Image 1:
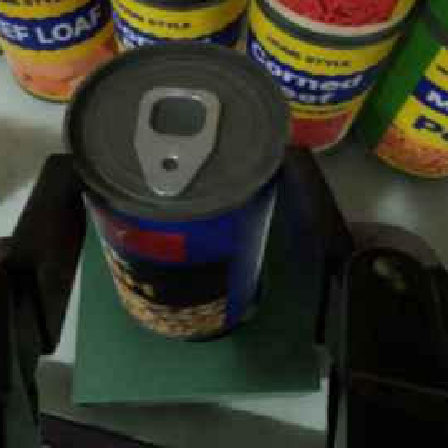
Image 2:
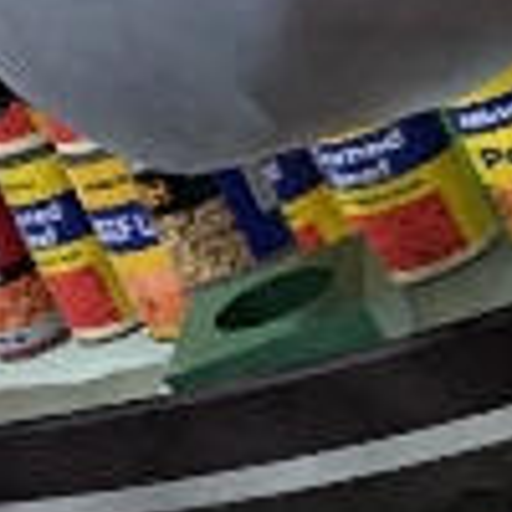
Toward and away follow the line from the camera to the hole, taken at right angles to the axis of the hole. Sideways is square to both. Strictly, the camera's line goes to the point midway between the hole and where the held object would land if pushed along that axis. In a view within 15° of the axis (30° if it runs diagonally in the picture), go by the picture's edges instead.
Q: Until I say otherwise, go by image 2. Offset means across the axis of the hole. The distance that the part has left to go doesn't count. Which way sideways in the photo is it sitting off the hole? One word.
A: left
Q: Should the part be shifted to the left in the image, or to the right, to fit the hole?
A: It should be shifted to the right.
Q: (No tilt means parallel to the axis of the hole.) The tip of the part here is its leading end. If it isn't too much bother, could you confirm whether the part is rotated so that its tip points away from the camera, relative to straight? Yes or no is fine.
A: No
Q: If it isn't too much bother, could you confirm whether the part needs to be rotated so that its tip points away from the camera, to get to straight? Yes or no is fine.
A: Yes
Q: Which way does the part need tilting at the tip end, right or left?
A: Right
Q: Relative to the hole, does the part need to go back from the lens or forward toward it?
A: Back from the lens, 2.6 mm.
